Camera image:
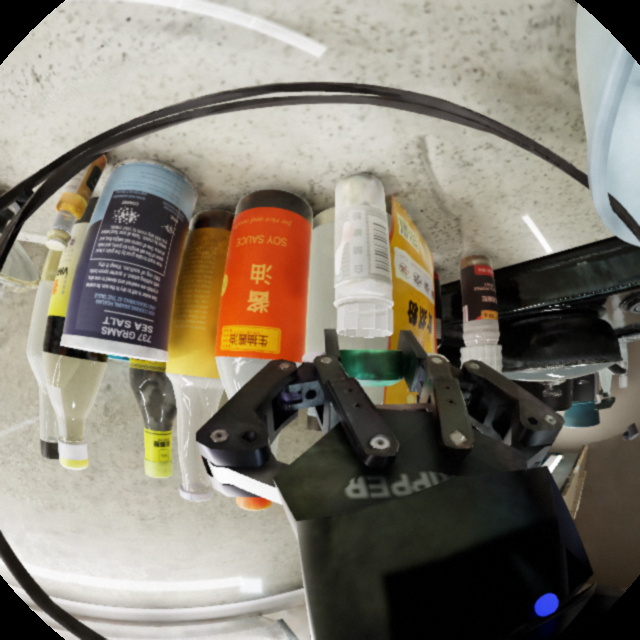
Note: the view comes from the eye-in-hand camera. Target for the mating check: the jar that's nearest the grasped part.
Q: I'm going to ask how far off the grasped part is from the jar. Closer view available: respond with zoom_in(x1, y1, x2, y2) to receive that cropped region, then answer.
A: zoom_in(320, 300, 440, 420)
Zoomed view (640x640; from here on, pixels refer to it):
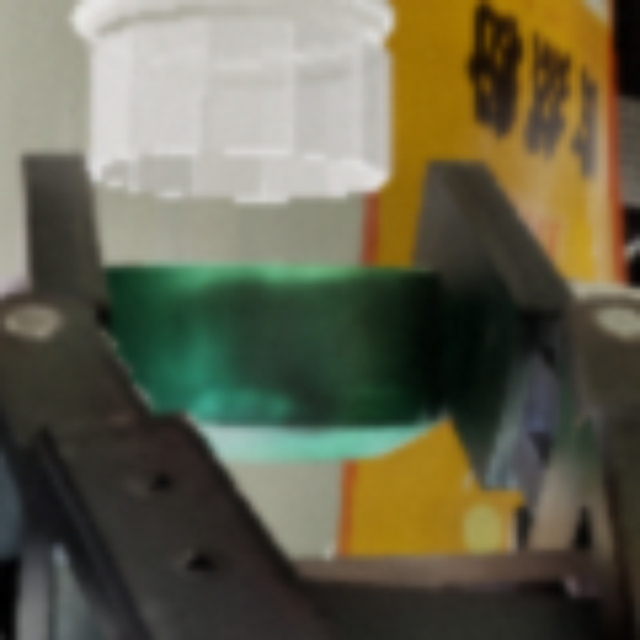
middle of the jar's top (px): [236, 178]
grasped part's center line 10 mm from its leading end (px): [256, 362]
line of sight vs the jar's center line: 81 degrees
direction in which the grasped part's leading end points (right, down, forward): [0.03, -0.99, 0.14]
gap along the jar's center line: 11.9 mm
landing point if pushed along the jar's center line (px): [260, 164]
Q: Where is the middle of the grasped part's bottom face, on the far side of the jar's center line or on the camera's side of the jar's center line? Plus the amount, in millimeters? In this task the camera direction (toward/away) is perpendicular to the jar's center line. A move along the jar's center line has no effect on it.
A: Can't tell exactly from this view: probably between 24.0 mm to the camera's side and 8.0 mm to the camera's side. I'd look again from closer, or from another side.
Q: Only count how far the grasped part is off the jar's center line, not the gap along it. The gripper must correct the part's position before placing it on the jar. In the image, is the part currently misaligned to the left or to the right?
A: To the right
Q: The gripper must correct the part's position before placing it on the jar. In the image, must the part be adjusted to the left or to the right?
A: To the left
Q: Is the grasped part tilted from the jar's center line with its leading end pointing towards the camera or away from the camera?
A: towards
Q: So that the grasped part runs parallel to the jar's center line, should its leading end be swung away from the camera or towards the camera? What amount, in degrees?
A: 4 degrees away
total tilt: 4 degrees
